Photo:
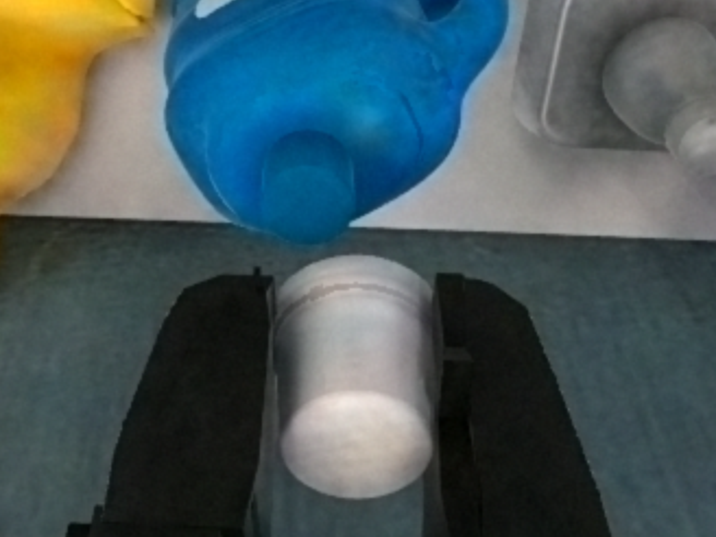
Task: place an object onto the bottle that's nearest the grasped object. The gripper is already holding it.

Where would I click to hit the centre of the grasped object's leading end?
(355, 323)

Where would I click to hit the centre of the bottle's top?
(307, 208)

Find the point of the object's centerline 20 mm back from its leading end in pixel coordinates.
(356, 426)

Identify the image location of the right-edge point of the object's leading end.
(443, 323)

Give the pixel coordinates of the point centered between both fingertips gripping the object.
(356, 310)

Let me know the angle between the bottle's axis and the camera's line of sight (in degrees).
32°

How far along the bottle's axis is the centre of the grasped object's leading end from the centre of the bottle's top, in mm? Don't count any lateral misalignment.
24.6 mm

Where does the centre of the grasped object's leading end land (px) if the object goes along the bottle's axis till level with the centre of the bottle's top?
(349, 227)

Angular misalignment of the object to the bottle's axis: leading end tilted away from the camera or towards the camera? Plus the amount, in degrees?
0°

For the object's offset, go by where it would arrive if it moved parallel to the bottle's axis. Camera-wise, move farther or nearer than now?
Nearer

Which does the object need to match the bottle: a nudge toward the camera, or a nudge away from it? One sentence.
It needs a nudge toward the camera.

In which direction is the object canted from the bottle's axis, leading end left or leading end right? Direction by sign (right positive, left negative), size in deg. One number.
2

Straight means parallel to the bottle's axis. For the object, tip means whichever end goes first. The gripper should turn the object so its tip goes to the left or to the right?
So the tip goes to the left.
